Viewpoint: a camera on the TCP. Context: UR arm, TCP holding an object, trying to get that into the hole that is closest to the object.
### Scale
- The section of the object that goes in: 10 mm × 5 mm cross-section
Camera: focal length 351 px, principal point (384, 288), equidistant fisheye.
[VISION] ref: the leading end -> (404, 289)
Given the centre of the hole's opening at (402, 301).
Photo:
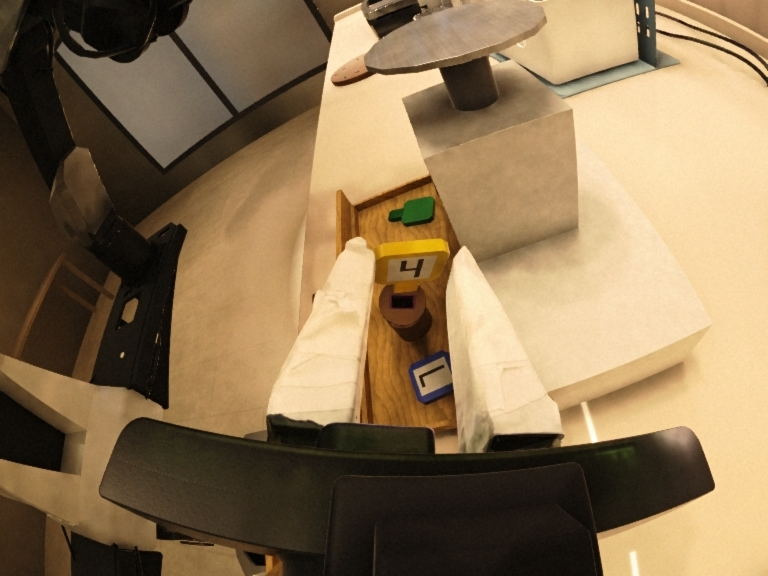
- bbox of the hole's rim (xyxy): [391, 295, 413, 308]
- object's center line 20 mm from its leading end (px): (408, 270)
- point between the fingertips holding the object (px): (410, 252)
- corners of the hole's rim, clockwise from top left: (391, 295), (413, 296), (413, 308), (391, 307)
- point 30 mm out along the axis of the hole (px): (402, 292)
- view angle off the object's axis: 22°
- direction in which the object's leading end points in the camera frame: [-0.03, 0.37, 0.93]
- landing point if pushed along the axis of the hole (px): (403, 297)

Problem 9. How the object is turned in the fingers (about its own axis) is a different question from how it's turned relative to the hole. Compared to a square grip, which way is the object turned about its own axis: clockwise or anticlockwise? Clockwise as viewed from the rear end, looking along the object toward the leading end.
anticlockwise

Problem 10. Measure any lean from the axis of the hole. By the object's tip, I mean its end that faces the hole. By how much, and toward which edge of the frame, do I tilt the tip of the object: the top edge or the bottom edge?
12° toward the top edge

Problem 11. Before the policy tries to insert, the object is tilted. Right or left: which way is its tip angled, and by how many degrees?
Left, 4 degrees

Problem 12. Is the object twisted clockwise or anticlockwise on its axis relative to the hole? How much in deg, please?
9° anticlockwise

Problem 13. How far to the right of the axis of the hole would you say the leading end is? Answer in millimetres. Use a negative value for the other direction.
0.5

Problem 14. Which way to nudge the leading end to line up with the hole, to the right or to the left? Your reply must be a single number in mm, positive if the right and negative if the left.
-0.5

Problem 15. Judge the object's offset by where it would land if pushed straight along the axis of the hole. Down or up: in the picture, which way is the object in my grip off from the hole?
up

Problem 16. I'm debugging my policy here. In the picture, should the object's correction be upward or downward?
Downward
